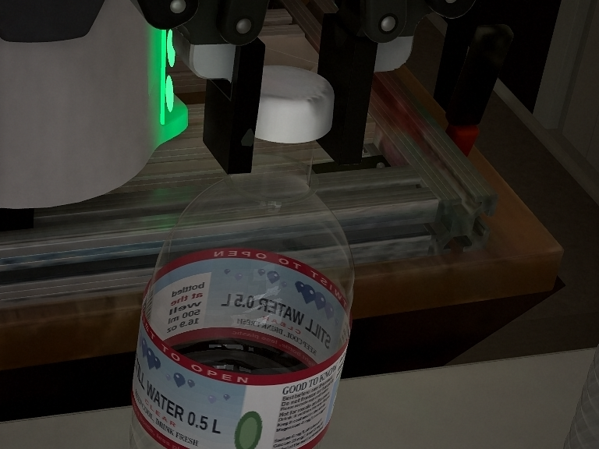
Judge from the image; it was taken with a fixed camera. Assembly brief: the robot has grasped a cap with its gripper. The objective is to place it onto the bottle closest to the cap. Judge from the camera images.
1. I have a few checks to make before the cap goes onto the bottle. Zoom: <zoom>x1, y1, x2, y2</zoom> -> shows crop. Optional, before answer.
<zoom>210, 40, 360, 190</zoom>
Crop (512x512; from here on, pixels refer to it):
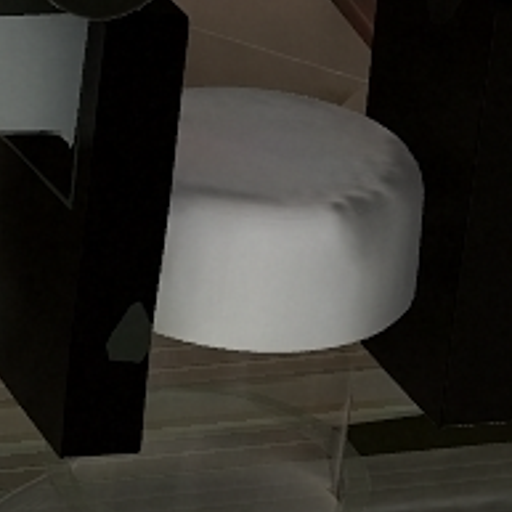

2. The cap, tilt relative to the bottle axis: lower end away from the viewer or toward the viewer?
Toward

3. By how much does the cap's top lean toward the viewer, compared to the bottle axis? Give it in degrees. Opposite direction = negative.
-4

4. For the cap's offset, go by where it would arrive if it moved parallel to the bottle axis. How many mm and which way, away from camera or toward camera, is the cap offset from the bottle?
1.9 mm toward the camera.

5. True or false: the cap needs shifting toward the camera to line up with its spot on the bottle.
False

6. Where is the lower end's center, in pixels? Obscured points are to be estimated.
[242, 277]

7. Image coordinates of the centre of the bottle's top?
[222, 363]

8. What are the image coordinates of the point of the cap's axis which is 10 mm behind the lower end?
[254, 166]

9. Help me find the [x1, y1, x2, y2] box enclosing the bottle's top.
[89, 297, 355, 433]

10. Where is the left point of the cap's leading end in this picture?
[70, 257]

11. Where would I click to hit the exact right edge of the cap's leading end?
[414, 297]

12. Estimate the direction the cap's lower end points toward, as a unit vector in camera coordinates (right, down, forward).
[-0.10, 0.87, 0.49]

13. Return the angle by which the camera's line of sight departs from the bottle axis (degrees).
60°

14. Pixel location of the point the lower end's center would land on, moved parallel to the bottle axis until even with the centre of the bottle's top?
[228, 375]

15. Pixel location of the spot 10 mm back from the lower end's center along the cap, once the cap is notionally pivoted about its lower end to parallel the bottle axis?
[257, 170]

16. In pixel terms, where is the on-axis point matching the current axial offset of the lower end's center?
[236, 265]
